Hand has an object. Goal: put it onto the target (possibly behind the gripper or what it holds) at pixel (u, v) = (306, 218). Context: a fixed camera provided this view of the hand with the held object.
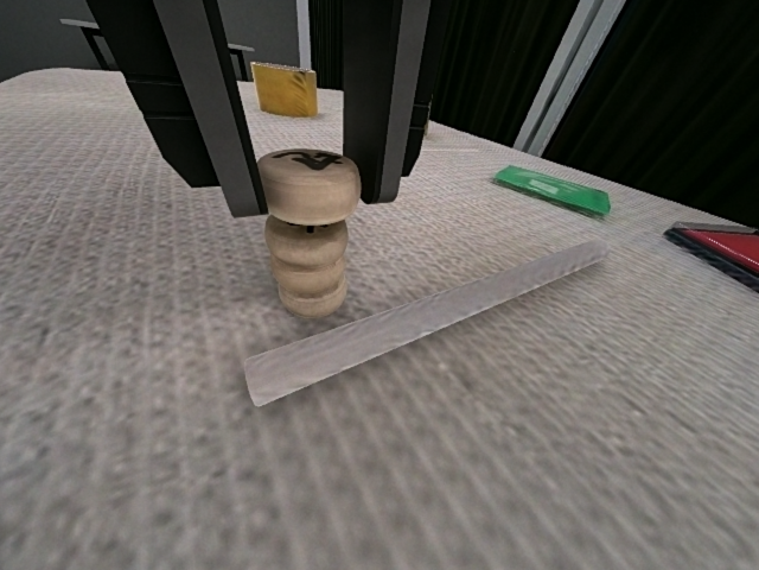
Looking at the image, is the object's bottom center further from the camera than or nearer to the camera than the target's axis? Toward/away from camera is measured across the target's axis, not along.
nearer
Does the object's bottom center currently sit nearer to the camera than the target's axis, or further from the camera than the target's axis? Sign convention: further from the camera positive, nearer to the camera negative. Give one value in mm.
-5
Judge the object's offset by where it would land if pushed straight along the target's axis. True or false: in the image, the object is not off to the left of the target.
True
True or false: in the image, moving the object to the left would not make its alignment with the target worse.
True
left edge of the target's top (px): (264, 219)
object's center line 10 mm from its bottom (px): (309, 166)
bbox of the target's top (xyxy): [264, 201, 345, 240]
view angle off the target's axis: 61°
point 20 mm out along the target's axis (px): (298, 143)
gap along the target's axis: 7 mm
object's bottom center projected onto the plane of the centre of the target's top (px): (315, 227)
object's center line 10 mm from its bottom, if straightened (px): (309, 166)
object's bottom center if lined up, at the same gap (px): (304, 197)
